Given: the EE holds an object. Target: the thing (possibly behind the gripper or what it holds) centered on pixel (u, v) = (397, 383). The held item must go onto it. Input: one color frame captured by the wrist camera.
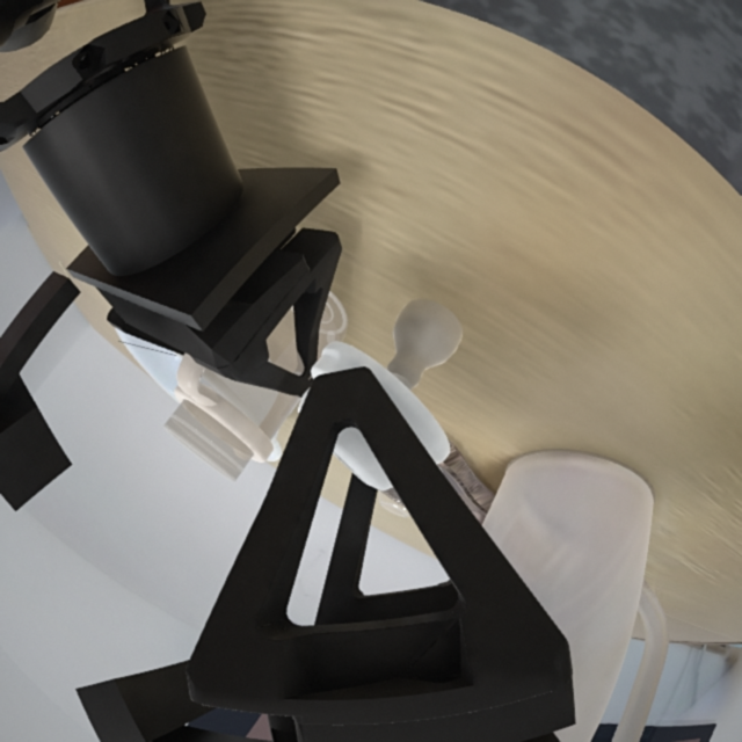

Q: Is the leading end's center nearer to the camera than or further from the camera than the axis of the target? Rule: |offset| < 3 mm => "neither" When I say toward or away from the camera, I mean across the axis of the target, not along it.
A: neither

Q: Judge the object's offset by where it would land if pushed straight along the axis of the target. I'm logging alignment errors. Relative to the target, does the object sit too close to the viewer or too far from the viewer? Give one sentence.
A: It sits too close to the viewer.

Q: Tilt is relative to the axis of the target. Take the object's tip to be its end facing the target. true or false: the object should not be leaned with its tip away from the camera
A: false
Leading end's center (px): [387, 400]
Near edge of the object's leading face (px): [396, 375]
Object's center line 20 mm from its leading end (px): [344, 446]
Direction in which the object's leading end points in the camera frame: [0.68, -0.69, 0.26]
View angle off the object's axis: 76.2°
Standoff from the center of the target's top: 8.3 mm
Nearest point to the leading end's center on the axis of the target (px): [386, 403]
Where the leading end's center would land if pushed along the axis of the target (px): [399, 381]
